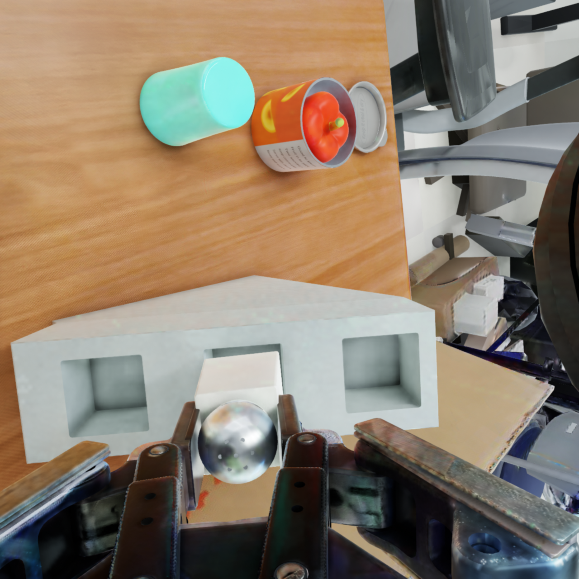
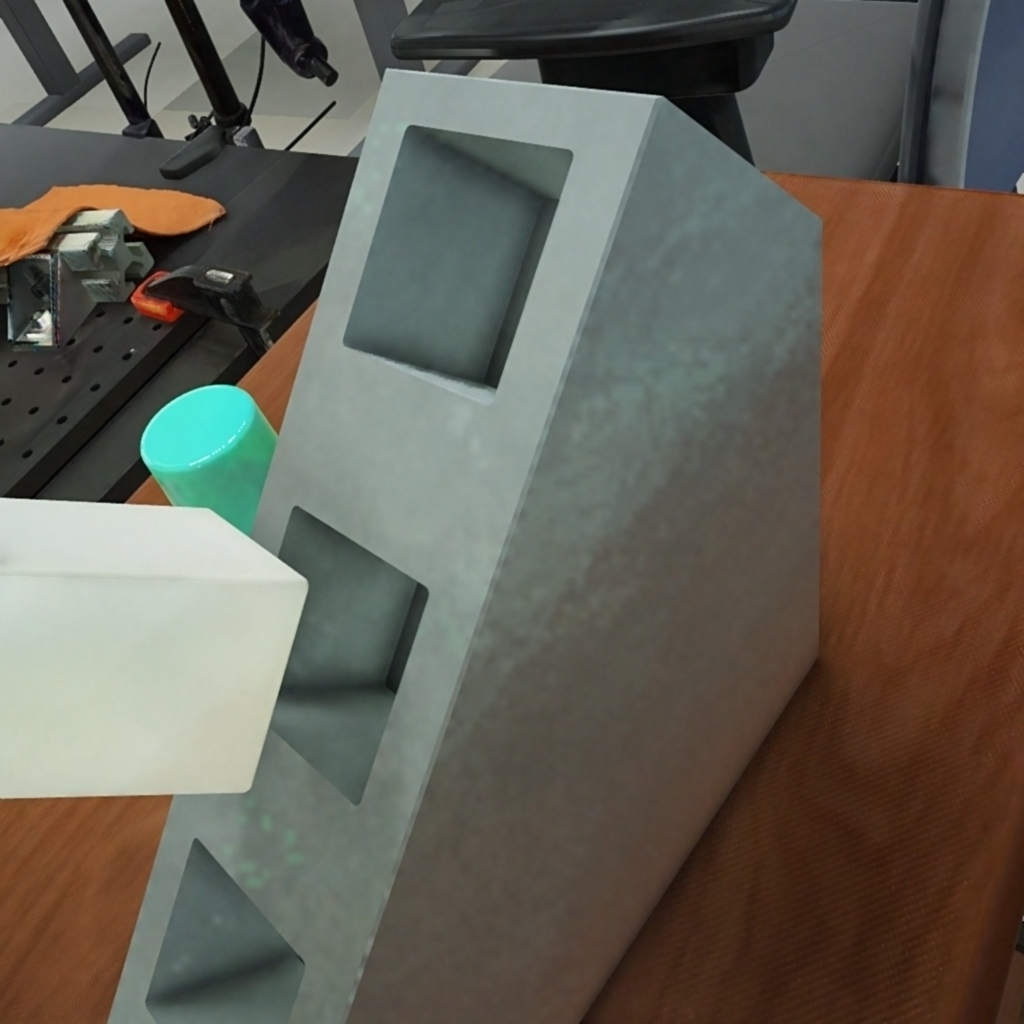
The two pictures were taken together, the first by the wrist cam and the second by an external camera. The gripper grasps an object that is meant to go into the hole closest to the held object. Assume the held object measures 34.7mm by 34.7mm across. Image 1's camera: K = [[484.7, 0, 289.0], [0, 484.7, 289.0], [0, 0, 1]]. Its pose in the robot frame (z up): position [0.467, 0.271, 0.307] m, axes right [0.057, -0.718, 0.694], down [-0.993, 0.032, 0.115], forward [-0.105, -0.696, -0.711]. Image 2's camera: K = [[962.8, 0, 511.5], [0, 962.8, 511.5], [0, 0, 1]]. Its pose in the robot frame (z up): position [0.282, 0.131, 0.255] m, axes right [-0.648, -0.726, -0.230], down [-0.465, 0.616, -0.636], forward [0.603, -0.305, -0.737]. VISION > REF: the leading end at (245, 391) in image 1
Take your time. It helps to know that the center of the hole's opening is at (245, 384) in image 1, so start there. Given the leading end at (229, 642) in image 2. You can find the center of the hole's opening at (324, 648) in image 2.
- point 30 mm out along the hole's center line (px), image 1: (243, 405)
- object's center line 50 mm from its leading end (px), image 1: (240, 424)
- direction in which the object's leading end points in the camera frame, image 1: [-0.06, -0.03, 1.00]
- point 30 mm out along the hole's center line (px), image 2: (165, 653)
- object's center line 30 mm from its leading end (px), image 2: (33, 639)
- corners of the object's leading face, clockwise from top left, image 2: (209, 506), (312, 581), (251, 795), (159, 692)
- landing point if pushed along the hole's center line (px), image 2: (317, 640)
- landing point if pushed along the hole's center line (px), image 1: (246, 380)
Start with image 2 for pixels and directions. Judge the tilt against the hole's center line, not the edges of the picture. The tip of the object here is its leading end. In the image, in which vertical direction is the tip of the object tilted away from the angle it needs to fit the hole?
Down
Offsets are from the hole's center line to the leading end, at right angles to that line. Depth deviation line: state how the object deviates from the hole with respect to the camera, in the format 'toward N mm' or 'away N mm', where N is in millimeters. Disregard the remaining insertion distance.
away 2 mm
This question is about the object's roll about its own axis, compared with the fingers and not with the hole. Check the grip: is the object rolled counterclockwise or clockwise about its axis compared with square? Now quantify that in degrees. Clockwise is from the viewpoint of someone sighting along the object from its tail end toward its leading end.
counterclockwise, 2 deg
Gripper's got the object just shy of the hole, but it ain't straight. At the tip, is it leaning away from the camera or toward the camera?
Toward
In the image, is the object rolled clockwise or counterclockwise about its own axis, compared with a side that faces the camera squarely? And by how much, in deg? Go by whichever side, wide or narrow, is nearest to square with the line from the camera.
clockwise, 24 deg
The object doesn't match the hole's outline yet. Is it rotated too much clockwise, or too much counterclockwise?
It's rotated too much counterclockwise.
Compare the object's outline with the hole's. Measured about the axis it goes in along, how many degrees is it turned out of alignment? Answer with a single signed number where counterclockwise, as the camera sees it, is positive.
+2 degrees
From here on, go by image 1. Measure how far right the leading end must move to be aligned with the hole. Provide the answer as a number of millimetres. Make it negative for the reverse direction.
0
